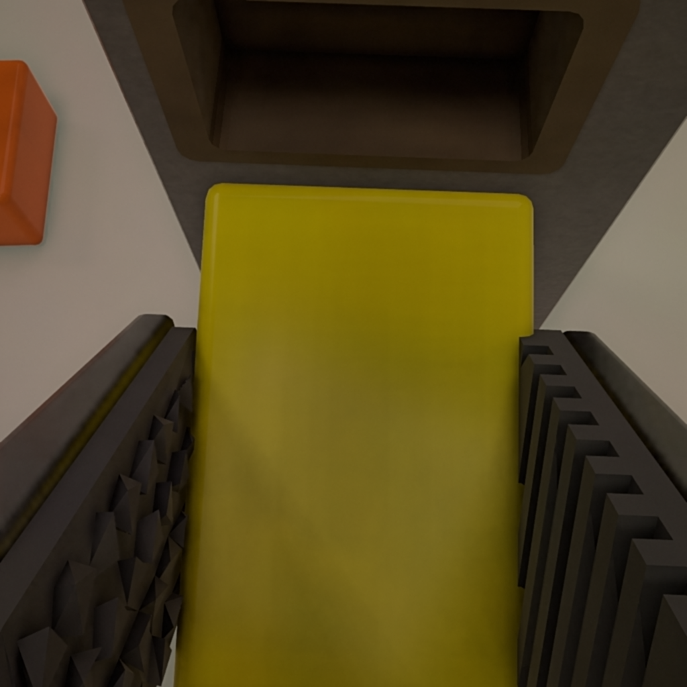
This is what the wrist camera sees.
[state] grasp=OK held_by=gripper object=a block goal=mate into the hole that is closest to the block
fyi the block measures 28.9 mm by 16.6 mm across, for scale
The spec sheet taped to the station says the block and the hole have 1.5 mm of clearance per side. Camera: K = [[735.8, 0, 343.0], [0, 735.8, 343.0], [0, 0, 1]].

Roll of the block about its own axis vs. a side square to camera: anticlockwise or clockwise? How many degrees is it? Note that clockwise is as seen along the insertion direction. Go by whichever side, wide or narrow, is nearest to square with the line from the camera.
1° clockwise

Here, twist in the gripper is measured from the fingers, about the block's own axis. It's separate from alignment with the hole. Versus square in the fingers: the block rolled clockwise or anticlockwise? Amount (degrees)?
1° clockwise

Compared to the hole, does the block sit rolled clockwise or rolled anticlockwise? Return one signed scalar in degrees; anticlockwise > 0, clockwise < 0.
-1

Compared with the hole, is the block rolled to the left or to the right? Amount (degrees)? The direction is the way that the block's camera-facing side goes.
1° right

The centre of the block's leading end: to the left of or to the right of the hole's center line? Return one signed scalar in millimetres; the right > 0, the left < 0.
0

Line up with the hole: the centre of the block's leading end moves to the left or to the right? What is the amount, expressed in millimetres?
0 mm

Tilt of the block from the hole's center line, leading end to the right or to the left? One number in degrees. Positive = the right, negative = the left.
0

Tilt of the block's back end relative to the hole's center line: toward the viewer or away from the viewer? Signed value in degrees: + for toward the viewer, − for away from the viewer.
-11

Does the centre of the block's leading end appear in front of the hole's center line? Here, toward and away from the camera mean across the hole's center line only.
no

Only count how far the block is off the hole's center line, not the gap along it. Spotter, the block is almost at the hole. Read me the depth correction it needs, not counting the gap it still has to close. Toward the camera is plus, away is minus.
+10 mm

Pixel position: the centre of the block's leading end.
(367, 214)

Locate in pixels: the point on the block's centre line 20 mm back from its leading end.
(360, 420)

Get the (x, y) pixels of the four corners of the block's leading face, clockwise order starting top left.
(203, 177), (537, 189), (497, 243), (231, 234)

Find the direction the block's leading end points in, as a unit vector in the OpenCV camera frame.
[0.04, -0.99, 0.15]

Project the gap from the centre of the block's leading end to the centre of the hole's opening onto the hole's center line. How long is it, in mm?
7 mm

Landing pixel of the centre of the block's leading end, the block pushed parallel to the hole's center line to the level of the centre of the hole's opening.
(369, 155)
